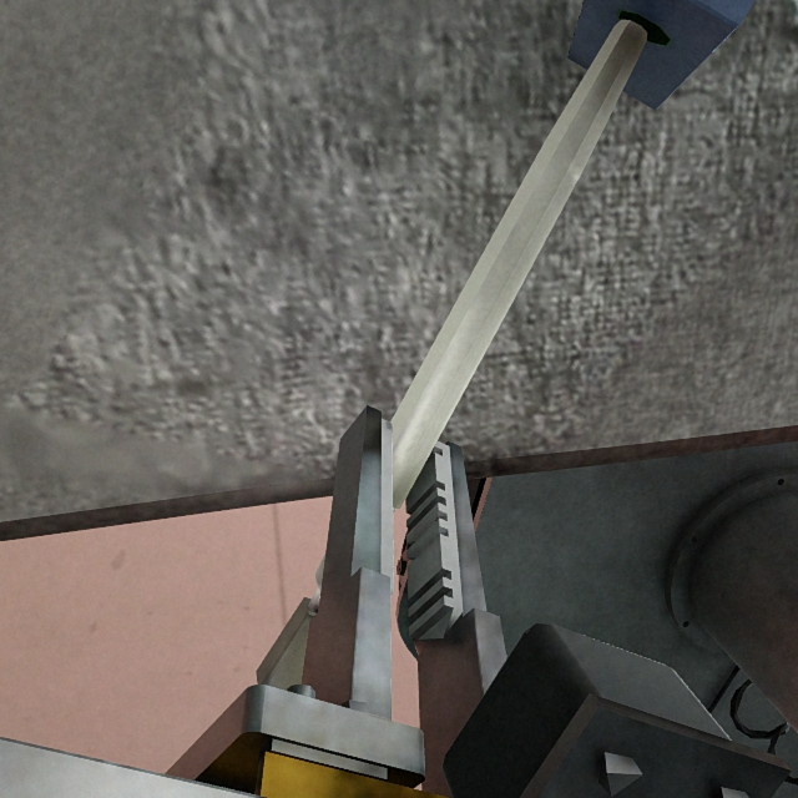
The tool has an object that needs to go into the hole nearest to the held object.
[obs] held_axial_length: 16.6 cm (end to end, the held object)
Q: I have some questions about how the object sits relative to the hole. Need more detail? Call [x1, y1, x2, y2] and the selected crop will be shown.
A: [550, 0, 740, 190]
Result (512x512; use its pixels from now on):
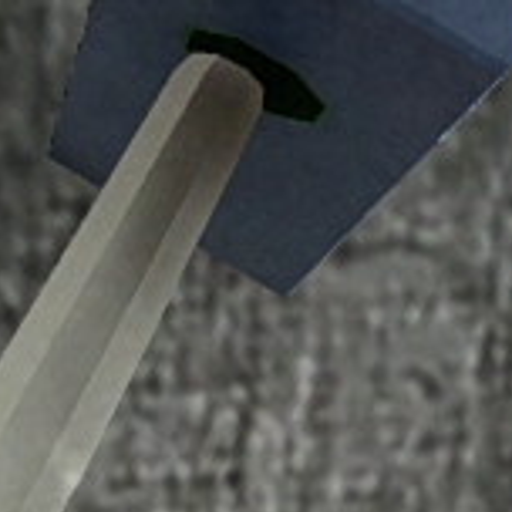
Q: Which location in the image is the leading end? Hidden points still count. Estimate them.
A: (226, 75)
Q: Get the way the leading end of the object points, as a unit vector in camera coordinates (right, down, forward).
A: [0.46, -0.87, -0.18]
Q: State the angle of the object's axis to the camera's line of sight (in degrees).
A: 72
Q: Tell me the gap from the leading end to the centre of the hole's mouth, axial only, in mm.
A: 1
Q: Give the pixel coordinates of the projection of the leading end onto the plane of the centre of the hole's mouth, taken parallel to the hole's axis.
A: (232, 65)
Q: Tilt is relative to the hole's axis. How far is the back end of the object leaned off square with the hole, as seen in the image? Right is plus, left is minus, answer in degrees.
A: 3°
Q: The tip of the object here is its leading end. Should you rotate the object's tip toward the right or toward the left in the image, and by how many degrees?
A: Toward the right, 3°
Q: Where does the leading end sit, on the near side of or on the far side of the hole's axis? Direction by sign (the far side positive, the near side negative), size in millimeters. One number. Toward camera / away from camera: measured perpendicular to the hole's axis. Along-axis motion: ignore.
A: 0
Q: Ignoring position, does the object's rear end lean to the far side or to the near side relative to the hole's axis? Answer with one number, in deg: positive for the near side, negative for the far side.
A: 2
